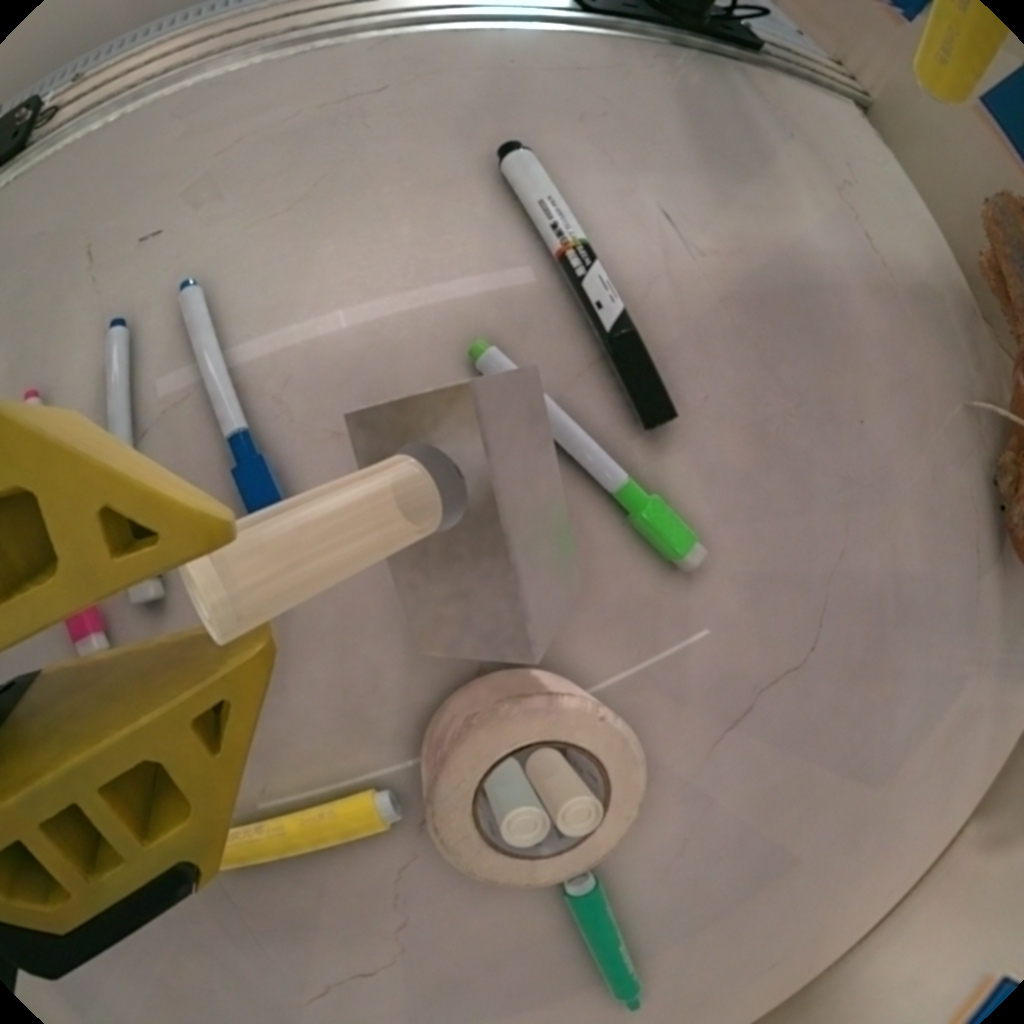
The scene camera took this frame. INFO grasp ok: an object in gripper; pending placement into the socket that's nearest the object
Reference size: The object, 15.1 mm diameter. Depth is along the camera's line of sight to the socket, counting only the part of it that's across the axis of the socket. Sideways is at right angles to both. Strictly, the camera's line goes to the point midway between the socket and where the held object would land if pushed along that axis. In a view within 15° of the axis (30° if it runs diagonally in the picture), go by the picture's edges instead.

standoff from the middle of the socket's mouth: 4 mm
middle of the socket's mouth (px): (425, 488)
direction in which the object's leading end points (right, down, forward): [0.62, -0.36, 0.70]
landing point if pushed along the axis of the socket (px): (424, 488)
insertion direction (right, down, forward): [0.39, -0.35, 0.85]
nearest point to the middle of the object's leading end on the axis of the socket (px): (413, 495)
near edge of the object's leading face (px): (435, 481)
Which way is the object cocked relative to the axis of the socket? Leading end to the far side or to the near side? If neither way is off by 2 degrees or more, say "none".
near side
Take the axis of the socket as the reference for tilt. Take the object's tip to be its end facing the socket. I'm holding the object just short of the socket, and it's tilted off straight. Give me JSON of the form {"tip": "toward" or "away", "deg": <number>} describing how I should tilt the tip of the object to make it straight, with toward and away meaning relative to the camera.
{"tip": "away", "deg": 15.2}
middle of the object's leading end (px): (412, 495)
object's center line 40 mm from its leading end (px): (201, 595)
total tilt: 16.0 degrees
